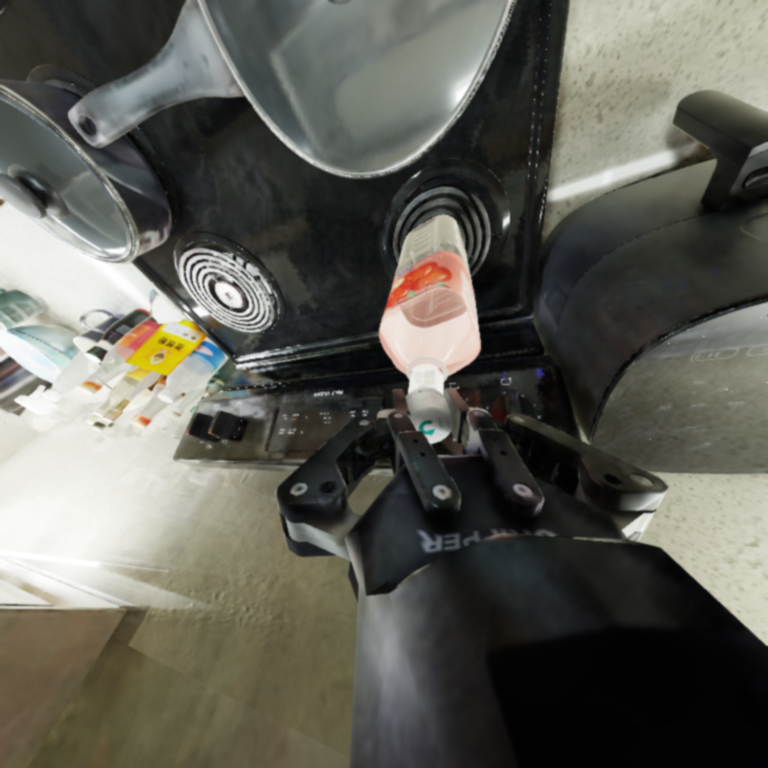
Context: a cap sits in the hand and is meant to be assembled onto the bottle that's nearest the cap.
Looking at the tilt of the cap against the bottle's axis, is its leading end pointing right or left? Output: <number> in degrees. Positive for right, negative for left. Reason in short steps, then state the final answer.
Leading end at (423, 405)
20 mm back along its center line: (429, 423)
If it were straight, that would be at (422, 430)
The difference has a component of 6.6 px right
At about 1.56 px/mm, that's 6.6 / 1.56 = 4.2 mm
Its rear end leans asin(4.2 / 20) = 12° that way, so its leading end points left
Answer: -12

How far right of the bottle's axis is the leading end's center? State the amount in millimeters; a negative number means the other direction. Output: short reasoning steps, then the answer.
Leading end at (423, 405), bottle at (424, 395)
Gap along the axis ≈ 9.4 mm
Pushed straight on, it lands at (424, 395)
Its miss has a component of 0.3 px left
Scale that way ≈ 1.37 px/mm
Offset = 0.3 / 1.37 = 0.2 mm
Answer: -0.2

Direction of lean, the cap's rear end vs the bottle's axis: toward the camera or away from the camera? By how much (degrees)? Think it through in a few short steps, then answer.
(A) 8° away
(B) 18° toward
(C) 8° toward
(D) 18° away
Leading end at (423, 405)
20 mm back along its center line: (429, 423)
If it were straight, that would be at (422, 430)
The difference has a component of 5.1 px toward the camera
At about 0.81 px/mm, that's 5.1 / 0.81 = 6.3 mm
Its rear end leans asin(6.3 / 20) = 18° that way, so its leading end points away from the camera
Answer: B
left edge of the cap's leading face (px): (401, 406)
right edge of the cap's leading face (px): (445, 404)
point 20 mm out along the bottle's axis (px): (423, 418)
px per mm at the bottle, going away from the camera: 0.8
